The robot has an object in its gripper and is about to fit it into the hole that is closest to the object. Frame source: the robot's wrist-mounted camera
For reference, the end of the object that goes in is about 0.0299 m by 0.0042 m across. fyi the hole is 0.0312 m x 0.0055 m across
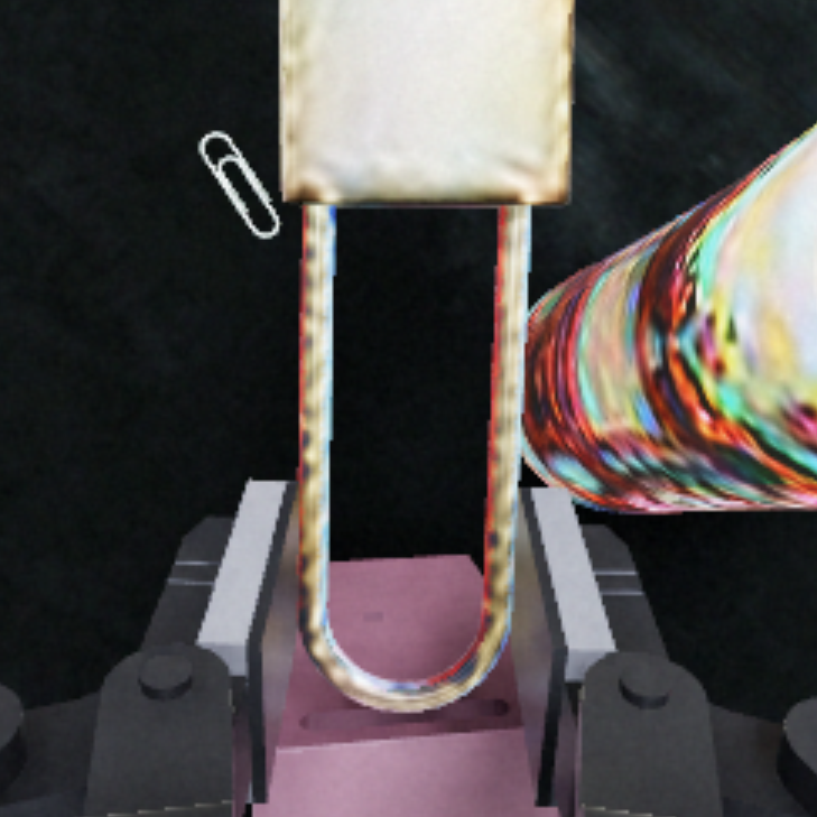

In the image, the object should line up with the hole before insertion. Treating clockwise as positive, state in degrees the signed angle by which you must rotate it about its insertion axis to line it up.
-10°
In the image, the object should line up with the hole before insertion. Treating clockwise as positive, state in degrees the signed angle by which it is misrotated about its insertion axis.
+10°
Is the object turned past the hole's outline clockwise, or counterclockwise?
clockwise
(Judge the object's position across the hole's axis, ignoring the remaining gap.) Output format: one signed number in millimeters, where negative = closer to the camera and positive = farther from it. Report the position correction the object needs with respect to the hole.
5
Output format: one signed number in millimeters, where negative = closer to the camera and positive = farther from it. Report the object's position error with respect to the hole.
-5
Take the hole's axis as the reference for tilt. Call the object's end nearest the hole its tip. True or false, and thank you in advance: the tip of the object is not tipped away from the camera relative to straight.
True
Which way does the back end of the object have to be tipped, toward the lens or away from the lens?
Toward the lens
